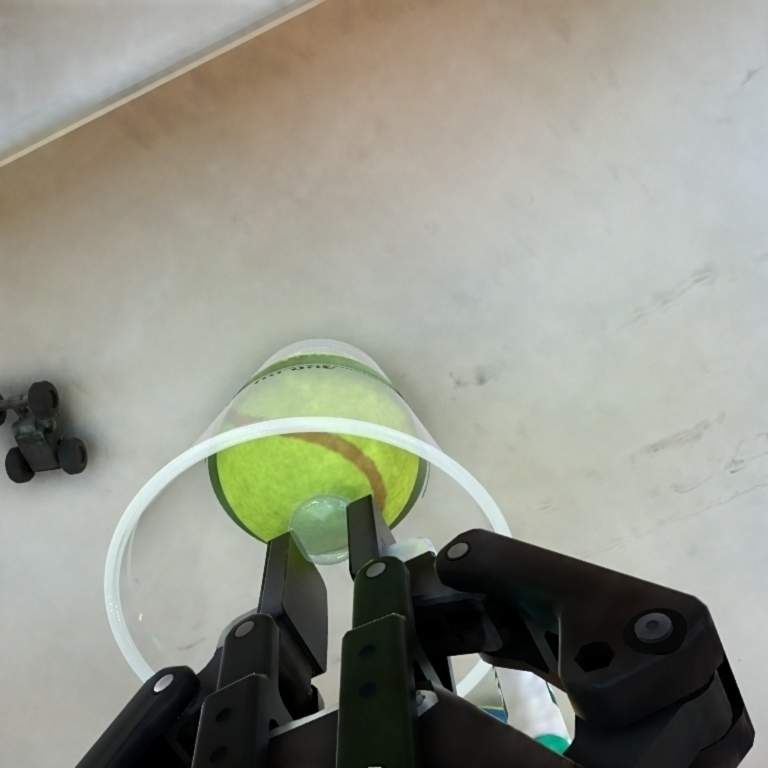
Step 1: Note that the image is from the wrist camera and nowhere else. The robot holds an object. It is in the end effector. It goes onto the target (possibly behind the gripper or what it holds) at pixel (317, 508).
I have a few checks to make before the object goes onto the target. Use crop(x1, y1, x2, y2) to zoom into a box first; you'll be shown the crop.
crop(260, 460, 380, 580)
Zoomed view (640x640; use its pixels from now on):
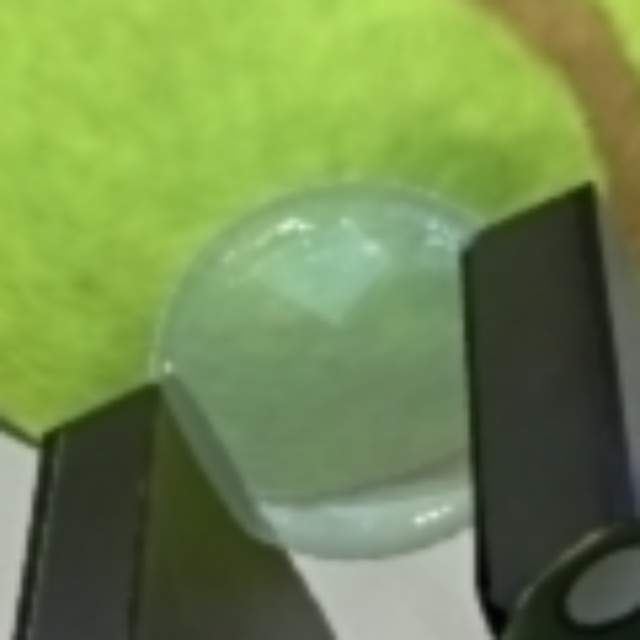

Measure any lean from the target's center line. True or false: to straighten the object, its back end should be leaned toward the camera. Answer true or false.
false

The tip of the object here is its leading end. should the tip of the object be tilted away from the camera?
no

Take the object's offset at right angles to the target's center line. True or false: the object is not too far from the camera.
False

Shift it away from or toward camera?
Toward

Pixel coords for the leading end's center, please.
(356, 344)

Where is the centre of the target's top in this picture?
(308, 256)

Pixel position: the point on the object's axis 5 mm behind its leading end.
(355, 390)

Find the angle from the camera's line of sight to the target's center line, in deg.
33 degrees

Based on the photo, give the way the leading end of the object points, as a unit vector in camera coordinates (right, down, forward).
[-0.07, -0.28, 0.96]

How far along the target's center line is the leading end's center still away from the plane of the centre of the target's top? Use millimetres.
6 mm

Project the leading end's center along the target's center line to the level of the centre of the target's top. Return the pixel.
(357, 283)

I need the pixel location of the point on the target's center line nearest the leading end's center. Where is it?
(306, 317)
